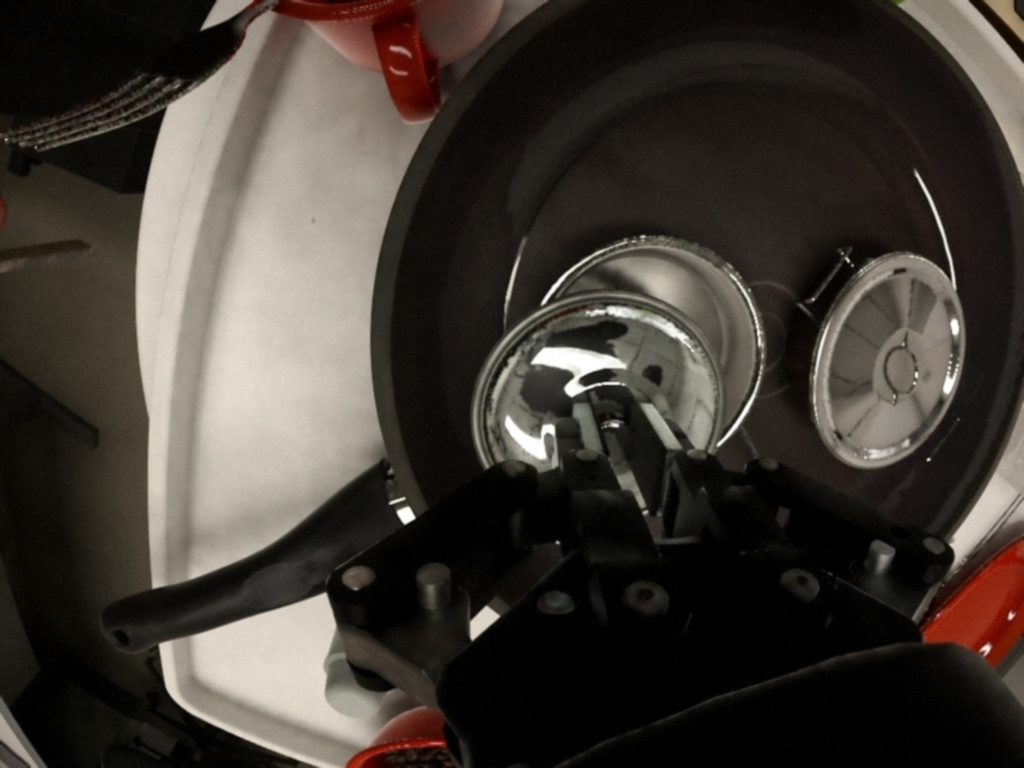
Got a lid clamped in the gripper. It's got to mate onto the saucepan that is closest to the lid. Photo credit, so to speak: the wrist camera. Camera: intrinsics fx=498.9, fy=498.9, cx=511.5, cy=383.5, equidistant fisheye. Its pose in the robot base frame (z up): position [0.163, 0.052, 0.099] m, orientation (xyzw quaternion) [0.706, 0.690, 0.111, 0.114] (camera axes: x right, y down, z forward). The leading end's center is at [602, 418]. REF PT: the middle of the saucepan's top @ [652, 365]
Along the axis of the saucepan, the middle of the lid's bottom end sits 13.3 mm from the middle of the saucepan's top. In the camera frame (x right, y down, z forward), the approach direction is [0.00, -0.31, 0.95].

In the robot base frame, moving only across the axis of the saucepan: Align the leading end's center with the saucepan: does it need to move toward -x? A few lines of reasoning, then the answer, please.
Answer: Move to the right ≈ 21.0 mm, along [0.02, 1.00, 0.00]
Move toward the bottom of the picture ≈ -15.9 mm, along [1.00, -0.02, 0.00]
x: 21.0 × 0.02 + -15.9 × 1.0 = -15.5 mm
Answer: Yes
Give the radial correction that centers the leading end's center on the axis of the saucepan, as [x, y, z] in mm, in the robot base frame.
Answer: [-15.4, 21.3, 0.0]
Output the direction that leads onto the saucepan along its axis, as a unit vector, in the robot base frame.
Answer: [0.00, 0.00, -1.00]
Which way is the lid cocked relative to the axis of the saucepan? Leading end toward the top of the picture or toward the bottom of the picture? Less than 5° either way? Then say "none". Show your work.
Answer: Leading end at [602, 418]
20 mm back along its center line: [612, 443]
If it were straight, that would be at [612, 441]
The difference has a component of 2.0 px toward the bottom of the picture
At about 2.8 px/mm, that's 2.0 / 2.8 = 0.7 mm
Its back end leans asin(0.7 / 20) = 2° that way, so its leading end points toward the top of the picture
Answer: none
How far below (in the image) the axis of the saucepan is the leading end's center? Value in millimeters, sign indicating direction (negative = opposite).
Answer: 15.9
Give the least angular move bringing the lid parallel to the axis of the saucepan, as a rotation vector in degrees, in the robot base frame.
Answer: [0, -2, 0]
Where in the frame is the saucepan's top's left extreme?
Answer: [522, 365]
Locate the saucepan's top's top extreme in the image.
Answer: [660, 234]
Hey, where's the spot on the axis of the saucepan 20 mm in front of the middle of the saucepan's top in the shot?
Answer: [667, 382]
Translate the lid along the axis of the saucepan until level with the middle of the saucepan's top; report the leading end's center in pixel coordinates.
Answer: [596, 405]
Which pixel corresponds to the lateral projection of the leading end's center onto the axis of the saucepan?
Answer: [662, 376]
